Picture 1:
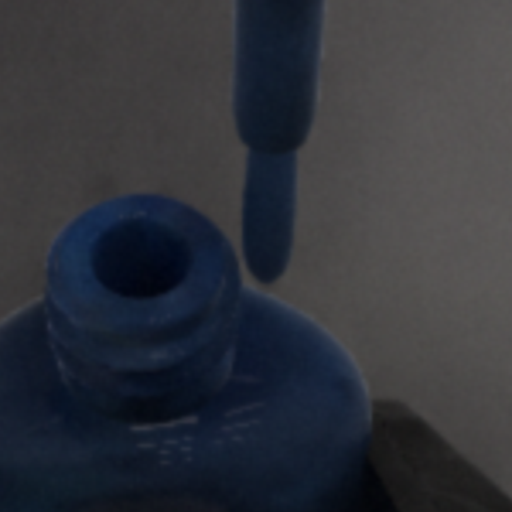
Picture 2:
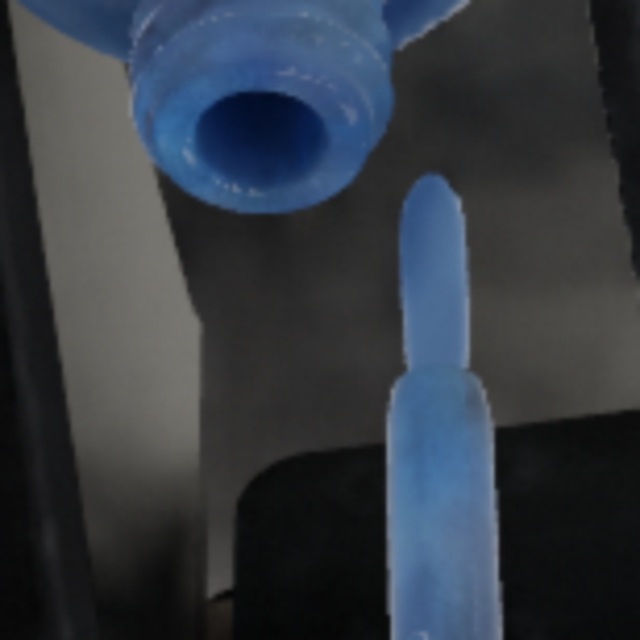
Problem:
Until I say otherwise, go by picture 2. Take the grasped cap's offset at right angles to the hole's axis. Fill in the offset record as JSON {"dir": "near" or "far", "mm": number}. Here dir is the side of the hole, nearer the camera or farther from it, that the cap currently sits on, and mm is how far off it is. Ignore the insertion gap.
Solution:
{"dir": "far", "mm": 1.5}
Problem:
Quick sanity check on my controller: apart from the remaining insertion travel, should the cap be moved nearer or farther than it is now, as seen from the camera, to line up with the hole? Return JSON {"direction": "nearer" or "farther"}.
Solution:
{"direction": "nearer"}
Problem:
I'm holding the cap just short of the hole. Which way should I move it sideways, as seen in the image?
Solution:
Left.
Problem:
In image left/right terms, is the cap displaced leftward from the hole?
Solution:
No
